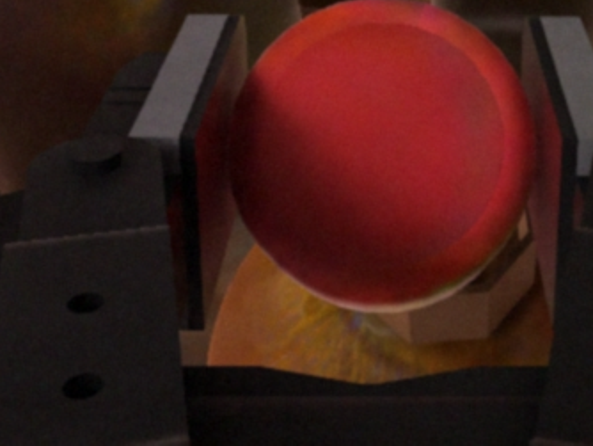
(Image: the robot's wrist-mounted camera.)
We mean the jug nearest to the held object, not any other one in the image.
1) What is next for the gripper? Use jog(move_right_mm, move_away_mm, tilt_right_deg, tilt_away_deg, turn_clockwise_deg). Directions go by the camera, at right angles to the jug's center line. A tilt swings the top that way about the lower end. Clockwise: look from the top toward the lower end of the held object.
jog(7.5, 7.7, -2, 22, 0)
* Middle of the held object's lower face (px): [383, 169]
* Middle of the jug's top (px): [440, 206]
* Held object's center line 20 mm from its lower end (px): [383, 144]
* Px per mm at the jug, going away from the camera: 6.0
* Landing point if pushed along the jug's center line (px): [393, 258]
